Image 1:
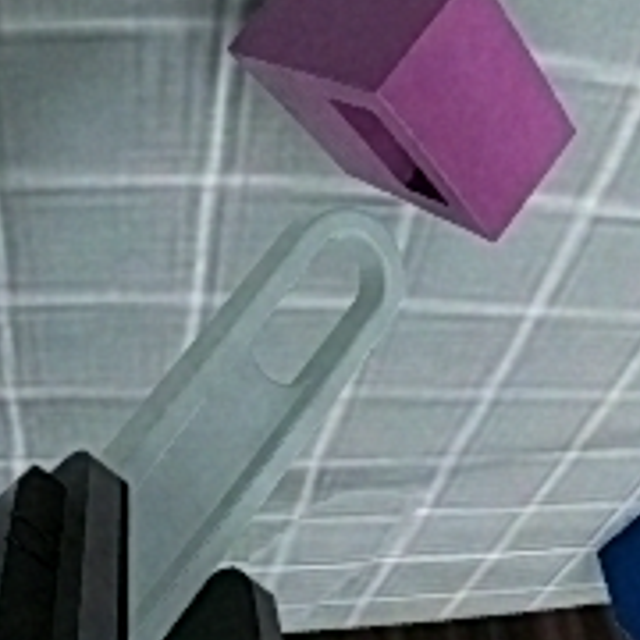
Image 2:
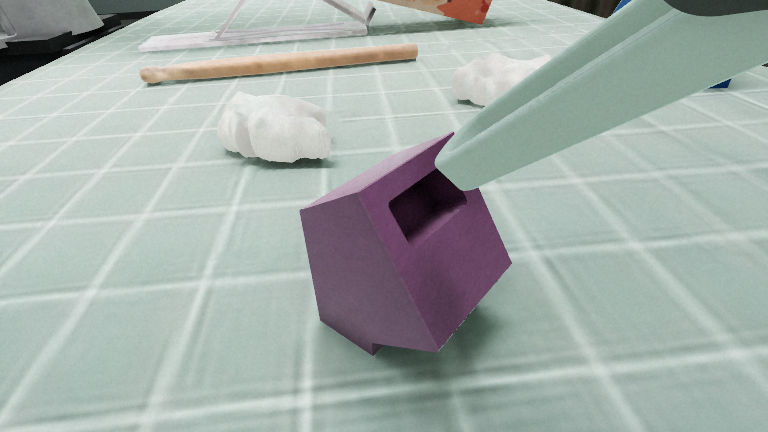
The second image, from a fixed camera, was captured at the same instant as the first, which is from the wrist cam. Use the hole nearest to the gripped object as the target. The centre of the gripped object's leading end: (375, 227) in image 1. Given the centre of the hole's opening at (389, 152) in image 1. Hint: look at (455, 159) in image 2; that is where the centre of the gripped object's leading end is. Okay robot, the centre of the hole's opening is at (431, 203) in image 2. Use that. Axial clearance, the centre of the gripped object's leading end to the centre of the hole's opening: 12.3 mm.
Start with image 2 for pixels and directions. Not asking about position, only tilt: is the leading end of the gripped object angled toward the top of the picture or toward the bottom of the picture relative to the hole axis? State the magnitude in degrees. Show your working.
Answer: Leading end at (455, 159)
30 mm back along its center line: (572, 90)
If it were straight, that would be at (599, 113)
The difference has a component of 26.8 px toward the top of the picture
At about 6.46 px/mm, that's 26.8 / 6.46 = 4.1 mm
Its tail end leans asin(4.1 / 30) = 8° that way, so its leading end points toward the bottom of the picture
Final answer: down, 8°
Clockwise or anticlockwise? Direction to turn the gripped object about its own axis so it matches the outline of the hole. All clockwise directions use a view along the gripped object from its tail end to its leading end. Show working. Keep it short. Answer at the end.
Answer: Across its leading end, its midline runs from (442, 145) to (467, 172)
Matched to the hole, that would run from (445, 143) to (465, 175)
So it's rolled about 14° anticlockwise
Final answer: clockwise
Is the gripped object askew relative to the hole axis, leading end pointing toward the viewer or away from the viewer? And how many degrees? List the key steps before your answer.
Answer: If it were straight, the gripped object would be seen about 52° from end-on
It's seen about 42° from end-on
Its tail end leans 52 - 42 = 10° toward the viewer, so its leading end points away from the viewer
Final answer: away, 10°
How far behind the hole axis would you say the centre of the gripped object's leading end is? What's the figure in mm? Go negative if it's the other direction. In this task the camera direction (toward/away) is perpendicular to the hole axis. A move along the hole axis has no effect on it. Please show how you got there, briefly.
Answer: Image 2: leading end at (455, 159), hole at (431, 203)
Image 1: leading end at (375, 227), hole at (389, 152)
Let g be the gap along the axis, d the offset away from image 2's camera, and s the offset downward in image 2
s ≈ -8.1 mm
In image 2 it looks 7.1 mm out along the axis: 0.73 g + 0.68 d + 0.04 s = 7.1
In image 1 it looks 10.2 mm out along the axis: 0.97 g + 0.21 d + 0.15 s = 10.2
Solving: g = 12.3 mm, d = -2.2 mm
Final answer: -2.2
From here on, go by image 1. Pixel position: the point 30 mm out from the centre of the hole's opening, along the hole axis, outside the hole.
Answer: (274, 299)
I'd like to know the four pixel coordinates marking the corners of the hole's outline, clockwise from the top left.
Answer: (322, 94), (373, 111), (452, 209), (403, 186)
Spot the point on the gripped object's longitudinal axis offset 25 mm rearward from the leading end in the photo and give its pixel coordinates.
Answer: (278, 356)
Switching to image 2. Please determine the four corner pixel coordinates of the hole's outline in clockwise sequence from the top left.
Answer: (386, 203), (448, 159), (468, 203), (411, 252)
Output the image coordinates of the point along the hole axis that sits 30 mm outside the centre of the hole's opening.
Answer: (547, 176)
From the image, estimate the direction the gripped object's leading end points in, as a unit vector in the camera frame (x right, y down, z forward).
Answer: [-0.45, 0.23, 0.87]
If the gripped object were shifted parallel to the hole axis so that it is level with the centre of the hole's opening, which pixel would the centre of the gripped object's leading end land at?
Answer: (415, 172)
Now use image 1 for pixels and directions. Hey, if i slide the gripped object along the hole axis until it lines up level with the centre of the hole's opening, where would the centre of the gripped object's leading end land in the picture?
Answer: (424, 165)
